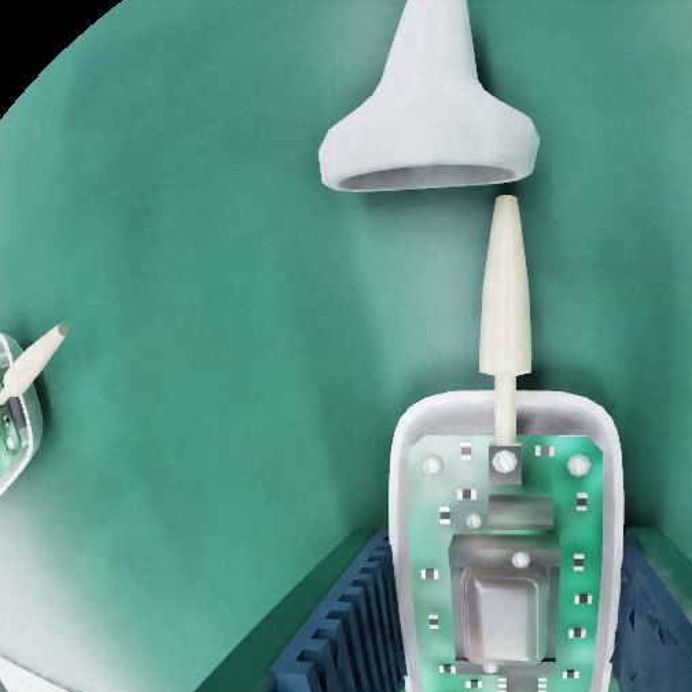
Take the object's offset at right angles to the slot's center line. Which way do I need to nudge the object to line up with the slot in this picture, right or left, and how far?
Left, 10.5 mm
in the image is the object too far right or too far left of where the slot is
too far right
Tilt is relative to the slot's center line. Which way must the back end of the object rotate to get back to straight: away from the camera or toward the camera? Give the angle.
Away from the camera, 9.4°
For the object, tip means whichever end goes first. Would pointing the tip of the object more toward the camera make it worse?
No
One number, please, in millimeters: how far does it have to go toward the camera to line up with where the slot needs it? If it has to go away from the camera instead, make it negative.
+5.6 mm
